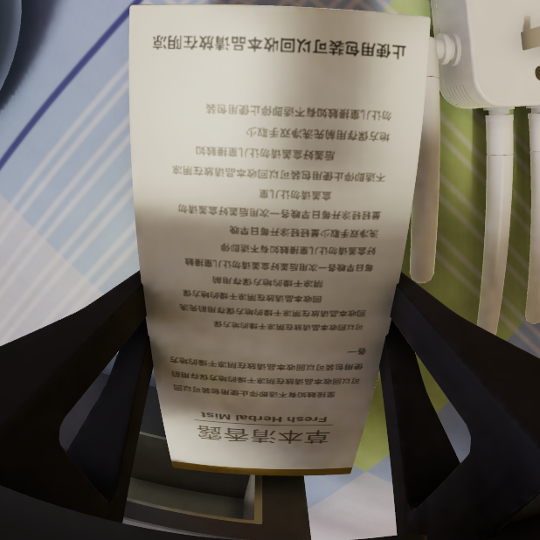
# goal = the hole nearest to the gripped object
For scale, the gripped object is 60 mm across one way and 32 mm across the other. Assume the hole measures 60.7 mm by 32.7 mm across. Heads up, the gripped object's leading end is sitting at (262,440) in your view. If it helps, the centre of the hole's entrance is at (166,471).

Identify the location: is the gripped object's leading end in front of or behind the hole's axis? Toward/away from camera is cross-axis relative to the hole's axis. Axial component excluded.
behind
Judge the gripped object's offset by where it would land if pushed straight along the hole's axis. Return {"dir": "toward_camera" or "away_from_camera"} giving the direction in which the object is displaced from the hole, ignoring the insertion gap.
{"dir": "away_from_camera"}
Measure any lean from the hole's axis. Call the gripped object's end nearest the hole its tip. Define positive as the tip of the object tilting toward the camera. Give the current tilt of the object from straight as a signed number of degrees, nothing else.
-11.3
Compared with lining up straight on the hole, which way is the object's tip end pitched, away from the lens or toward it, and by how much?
Away from the lens, 11.3°
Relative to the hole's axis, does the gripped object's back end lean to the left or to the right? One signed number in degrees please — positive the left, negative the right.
7.9
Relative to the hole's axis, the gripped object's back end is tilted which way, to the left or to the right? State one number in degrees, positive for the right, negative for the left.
-7.9
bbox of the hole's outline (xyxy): [65, 421, 255, 520]
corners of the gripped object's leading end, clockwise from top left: (186,404), (340,409), (350,474), (172,468)
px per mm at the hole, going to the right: 3.0
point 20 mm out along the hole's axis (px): (169,433)
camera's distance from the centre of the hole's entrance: 16.2 cm
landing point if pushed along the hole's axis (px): (258,456)
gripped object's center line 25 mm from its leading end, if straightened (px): (275,390)
